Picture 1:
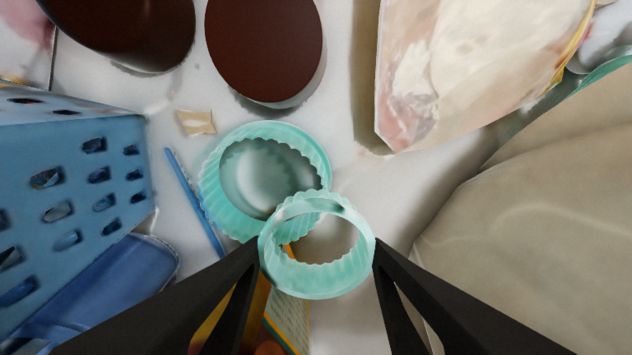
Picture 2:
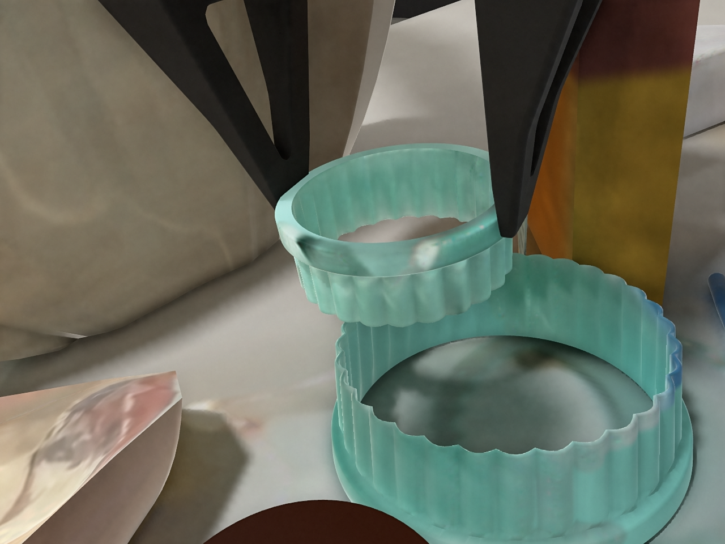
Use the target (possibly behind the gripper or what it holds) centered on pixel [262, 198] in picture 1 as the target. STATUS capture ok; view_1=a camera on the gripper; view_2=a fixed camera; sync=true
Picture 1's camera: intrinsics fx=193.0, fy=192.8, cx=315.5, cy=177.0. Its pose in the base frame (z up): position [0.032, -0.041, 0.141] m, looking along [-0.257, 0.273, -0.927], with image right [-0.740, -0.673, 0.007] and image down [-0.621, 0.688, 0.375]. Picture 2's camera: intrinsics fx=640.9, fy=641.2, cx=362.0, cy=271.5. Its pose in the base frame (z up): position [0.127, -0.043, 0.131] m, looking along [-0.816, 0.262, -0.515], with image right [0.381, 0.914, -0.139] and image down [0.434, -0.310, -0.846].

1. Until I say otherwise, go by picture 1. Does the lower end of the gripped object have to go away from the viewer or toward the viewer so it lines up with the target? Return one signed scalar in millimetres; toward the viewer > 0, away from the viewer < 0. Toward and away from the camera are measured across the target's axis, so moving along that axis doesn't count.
15
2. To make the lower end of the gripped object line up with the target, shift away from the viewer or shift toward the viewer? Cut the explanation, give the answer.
Toward
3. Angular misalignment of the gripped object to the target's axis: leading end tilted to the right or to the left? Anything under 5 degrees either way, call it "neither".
neither
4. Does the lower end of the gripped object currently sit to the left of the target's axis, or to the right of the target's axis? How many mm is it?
39 mm right
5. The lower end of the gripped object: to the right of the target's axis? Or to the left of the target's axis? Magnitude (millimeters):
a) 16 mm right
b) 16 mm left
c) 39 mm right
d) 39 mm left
c
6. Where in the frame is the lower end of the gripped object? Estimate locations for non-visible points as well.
[316, 230]
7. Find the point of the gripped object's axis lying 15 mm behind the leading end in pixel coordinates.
[316, 246]
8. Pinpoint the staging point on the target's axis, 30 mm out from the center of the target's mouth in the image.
[247, 227]
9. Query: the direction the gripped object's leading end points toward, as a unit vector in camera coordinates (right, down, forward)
[-0.01, -0.37, 0.93]
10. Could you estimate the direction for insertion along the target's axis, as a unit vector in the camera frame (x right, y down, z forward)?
[-0.01, -0.37, 0.93]
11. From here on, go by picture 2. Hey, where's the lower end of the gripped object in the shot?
[405, 264]
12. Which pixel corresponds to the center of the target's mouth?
[498, 333]
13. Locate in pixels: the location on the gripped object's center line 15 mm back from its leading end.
[399, 219]
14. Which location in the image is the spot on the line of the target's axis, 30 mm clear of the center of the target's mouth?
[494, 226]
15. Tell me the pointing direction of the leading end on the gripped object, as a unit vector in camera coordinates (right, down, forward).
[0.14, 0.84, 0.52]
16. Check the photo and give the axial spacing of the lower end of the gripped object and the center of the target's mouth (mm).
2
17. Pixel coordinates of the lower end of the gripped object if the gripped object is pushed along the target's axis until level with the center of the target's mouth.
[405, 268]
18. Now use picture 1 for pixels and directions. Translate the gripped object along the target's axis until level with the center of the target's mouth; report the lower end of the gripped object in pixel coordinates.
[316, 229]
